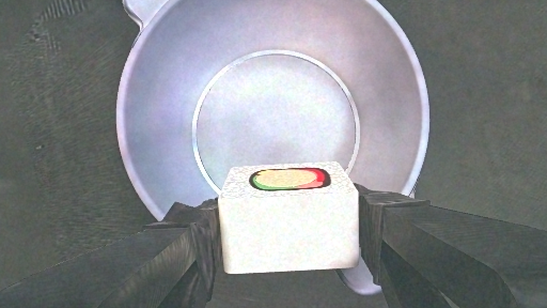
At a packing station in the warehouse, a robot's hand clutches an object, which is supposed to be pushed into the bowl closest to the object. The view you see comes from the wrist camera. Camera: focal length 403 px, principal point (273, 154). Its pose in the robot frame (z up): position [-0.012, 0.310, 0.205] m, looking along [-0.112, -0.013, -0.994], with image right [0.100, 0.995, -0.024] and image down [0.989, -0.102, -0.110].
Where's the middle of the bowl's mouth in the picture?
(272, 109)
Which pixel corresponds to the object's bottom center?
(285, 192)
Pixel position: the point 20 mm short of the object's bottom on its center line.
(287, 212)
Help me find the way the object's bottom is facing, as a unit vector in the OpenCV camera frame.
[0.00, -0.22, 0.98]
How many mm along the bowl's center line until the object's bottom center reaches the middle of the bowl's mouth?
Unclear from nearly end-on: roughly 2 to 19 mm. A side view would settle it.
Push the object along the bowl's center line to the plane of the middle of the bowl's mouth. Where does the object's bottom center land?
(285, 192)
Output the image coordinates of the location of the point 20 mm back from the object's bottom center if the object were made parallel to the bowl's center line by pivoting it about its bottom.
(286, 191)
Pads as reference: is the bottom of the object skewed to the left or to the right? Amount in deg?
0°
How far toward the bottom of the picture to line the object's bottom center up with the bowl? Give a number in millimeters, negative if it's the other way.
-31.6
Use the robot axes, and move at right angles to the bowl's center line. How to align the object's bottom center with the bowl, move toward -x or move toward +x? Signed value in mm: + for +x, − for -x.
-32.0
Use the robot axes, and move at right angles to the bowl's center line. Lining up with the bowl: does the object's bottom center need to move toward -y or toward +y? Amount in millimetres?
1.9 mm -y
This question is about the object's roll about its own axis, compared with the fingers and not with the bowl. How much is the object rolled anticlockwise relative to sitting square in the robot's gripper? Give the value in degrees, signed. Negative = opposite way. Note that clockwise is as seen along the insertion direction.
-1
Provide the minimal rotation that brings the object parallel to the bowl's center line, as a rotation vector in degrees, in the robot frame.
[0, -19, 0]
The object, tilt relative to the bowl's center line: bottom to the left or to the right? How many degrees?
1° left
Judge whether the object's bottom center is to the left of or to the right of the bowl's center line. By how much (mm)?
5.1 mm right
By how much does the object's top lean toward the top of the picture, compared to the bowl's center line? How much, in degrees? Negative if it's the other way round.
-19
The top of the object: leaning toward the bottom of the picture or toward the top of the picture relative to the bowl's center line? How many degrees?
19° down
